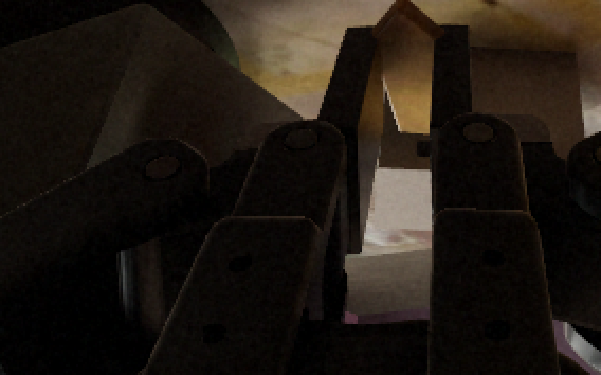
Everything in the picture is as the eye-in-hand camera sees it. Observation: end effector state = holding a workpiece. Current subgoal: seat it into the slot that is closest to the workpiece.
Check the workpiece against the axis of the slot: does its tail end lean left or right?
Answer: left

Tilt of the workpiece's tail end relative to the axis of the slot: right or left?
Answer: left

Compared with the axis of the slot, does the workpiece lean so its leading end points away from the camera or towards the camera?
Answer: away

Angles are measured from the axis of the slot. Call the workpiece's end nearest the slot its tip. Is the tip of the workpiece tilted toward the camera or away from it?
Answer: away

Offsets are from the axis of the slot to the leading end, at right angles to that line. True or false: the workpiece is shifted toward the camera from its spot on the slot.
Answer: True

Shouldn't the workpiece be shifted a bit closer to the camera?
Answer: No

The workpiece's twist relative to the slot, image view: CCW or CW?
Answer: CW

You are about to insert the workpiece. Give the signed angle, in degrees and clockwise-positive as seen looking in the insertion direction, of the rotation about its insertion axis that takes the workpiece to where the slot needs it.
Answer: -5°

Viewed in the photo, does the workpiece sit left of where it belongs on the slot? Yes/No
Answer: Yes

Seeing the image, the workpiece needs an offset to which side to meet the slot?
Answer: The right

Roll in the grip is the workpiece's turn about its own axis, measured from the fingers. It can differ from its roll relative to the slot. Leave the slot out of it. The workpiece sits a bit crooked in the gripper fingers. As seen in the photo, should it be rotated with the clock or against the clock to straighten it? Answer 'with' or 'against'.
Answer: against

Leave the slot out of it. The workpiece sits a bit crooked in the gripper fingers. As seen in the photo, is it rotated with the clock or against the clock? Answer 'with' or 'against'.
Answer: with

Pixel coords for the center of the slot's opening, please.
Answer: (444, 149)

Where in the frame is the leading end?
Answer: (425, 128)

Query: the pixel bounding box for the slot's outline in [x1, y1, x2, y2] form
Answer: [415, 140, 472, 159]

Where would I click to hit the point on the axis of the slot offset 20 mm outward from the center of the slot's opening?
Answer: (451, 116)

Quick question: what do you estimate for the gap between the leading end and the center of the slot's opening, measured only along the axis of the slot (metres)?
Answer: 0.0134

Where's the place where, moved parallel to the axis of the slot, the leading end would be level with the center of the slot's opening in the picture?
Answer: (421, 149)
